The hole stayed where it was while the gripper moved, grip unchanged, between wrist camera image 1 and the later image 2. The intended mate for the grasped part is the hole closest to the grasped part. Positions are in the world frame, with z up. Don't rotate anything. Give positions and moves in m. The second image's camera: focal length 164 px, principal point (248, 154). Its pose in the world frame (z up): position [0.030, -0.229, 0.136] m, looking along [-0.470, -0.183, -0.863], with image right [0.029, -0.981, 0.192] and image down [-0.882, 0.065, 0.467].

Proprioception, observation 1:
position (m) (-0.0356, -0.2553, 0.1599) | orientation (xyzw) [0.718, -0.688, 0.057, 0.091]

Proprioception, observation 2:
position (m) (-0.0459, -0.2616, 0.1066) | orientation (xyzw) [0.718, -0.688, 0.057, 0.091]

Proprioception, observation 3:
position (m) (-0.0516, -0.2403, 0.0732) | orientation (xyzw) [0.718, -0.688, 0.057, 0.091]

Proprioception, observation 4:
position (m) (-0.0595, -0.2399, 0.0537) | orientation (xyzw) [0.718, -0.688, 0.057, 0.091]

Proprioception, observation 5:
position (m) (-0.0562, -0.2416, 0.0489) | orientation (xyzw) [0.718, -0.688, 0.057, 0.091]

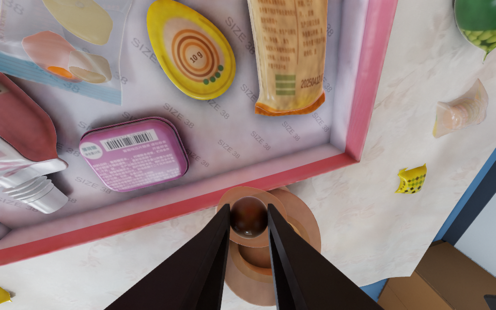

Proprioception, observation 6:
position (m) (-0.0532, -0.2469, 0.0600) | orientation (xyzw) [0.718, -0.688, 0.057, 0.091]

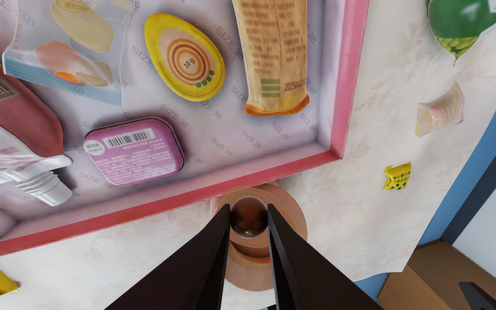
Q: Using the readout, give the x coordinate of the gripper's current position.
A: -0.0532

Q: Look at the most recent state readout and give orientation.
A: [0.718, -0.688, 0.057, 0.091]
